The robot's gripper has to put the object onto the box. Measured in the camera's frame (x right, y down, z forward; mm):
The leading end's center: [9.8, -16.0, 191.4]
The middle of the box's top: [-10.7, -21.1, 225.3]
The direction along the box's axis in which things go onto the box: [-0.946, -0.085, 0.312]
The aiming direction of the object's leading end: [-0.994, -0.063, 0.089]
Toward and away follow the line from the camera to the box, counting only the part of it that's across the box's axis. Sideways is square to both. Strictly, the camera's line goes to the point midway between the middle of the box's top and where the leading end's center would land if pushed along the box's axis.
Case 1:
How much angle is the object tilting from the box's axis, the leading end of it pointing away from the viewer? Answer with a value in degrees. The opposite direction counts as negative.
-13
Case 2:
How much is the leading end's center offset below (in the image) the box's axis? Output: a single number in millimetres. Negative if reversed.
+1
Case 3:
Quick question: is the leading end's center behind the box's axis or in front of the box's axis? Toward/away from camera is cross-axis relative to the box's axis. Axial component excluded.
in front
